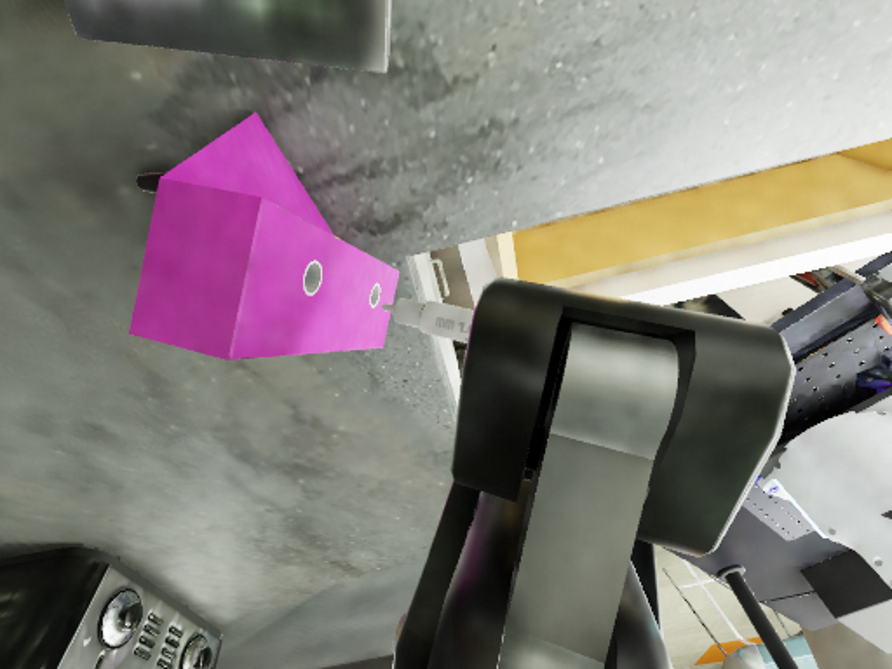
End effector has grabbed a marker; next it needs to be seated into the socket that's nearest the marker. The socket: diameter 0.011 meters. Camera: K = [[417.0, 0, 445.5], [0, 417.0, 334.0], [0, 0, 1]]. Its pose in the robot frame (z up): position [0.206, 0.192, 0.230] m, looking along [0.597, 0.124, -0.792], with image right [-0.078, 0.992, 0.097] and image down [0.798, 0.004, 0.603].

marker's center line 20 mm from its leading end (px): (431, 317)
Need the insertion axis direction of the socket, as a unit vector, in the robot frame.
[0.00, -0.93, -0.36]
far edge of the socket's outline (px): (320, 280)
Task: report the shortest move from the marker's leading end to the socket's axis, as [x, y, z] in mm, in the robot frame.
[-8.5, -1.6, 4.0]
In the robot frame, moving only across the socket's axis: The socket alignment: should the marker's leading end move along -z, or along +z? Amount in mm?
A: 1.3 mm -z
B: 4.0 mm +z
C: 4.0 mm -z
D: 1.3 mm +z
B
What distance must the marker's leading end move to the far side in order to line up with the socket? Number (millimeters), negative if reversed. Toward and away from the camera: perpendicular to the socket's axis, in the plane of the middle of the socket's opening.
-8.4
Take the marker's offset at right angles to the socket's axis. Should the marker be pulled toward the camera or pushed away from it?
pulled
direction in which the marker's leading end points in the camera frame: [-0.94, -0.23, 0.25]
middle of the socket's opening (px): (313, 278)
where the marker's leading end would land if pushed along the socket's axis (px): (321, 292)
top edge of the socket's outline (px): (316, 263)
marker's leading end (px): (381, 306)
